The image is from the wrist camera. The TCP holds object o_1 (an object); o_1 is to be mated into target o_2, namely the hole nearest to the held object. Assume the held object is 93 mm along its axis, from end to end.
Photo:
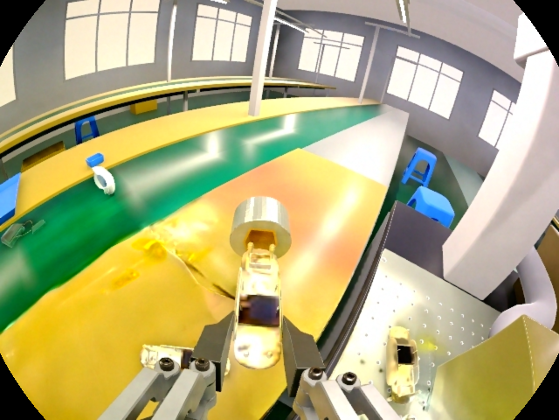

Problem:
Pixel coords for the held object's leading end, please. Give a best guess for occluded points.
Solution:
(260,249)
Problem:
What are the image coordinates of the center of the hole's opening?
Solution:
(260,243)
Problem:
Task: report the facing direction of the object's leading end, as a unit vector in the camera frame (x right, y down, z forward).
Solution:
[-0.03, -0.64, 0.77]
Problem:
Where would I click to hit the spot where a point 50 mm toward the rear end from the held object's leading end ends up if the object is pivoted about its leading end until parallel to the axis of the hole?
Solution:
(258,305)
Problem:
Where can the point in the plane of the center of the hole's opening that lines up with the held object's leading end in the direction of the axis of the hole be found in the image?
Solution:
(261,226)
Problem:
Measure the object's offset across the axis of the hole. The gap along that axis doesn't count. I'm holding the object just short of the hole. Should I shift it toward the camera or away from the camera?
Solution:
I should shift it away from the camera.
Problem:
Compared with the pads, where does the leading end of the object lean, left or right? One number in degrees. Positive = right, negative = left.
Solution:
-3
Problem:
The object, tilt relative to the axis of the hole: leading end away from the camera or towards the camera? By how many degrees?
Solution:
towards, 2 deg
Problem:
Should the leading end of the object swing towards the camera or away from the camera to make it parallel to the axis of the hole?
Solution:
away
